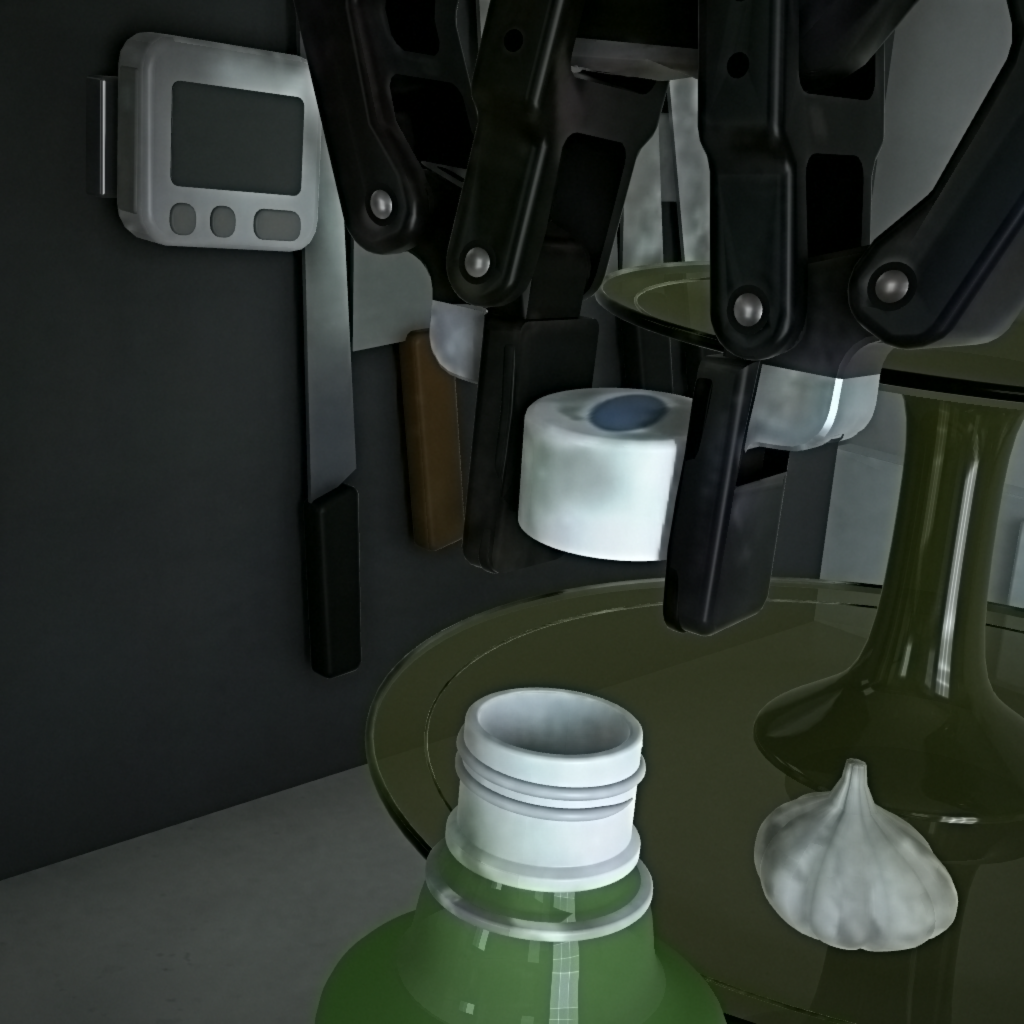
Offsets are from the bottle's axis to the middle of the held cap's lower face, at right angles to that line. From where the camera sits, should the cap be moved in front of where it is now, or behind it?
in front
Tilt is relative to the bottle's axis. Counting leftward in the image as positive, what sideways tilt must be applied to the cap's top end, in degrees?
-2°
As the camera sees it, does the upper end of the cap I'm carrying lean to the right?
No
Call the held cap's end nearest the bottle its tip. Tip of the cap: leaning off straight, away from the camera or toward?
Away
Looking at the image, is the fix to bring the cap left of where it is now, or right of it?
The fix is to bring it left.
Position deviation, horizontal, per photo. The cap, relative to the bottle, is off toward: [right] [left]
Right
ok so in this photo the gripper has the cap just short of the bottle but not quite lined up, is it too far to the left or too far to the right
too far to the right
